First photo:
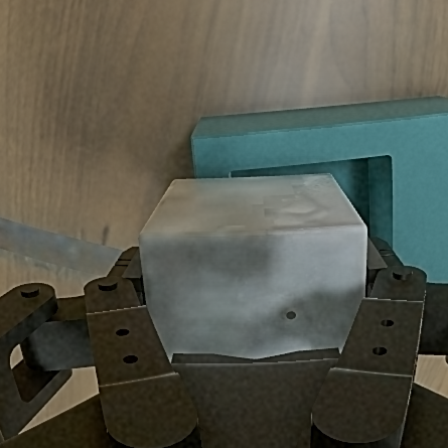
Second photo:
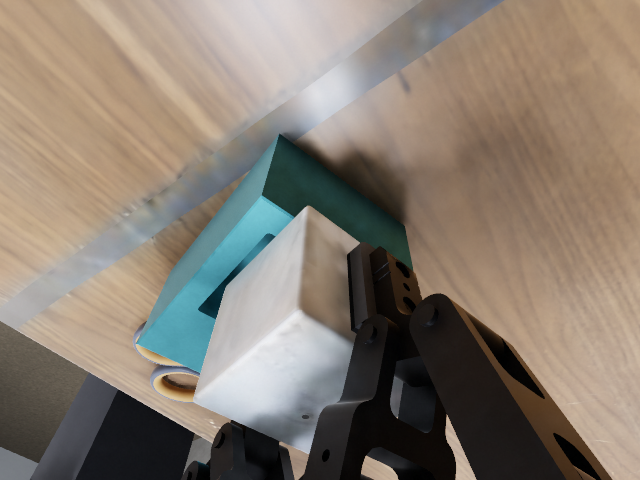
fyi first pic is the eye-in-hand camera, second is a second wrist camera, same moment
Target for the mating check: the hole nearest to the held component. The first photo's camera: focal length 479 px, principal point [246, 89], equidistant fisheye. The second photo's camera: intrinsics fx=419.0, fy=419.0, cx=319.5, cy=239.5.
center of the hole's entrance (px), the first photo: [316, 240]
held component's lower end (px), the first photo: [254, 249]
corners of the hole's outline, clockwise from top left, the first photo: [228, 171], [391, 154], [391, 298], [242, 317]
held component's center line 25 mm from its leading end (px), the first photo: [255, 281]
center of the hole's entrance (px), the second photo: [285, 305]
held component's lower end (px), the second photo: [316, 282]
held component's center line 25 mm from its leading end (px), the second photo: [314, 329]
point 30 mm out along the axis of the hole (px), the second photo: [277, 363]
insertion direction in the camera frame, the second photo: [0.05, -0.61, 0.79]
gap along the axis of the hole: 3 mm
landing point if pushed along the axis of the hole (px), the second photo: [316, 278]
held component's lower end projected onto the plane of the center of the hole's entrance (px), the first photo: [254, 246]

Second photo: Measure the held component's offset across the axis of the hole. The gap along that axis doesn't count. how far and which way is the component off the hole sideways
12 mm right

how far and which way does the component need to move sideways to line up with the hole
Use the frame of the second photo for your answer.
12 mm left

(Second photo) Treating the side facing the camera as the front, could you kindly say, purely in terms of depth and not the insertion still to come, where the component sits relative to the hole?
In front of it

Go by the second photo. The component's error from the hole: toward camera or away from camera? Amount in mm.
Toward camera, 19 mm.

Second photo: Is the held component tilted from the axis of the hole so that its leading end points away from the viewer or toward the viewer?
away

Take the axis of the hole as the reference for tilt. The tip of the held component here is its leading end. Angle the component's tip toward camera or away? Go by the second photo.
toward

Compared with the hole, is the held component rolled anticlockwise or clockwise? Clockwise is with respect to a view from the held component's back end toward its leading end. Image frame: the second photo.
clockwise

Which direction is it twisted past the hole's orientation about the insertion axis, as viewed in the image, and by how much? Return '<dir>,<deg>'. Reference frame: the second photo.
clockwise,2

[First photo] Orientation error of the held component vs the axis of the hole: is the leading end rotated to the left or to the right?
right

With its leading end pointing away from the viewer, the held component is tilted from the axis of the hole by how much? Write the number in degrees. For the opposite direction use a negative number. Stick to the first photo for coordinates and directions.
1
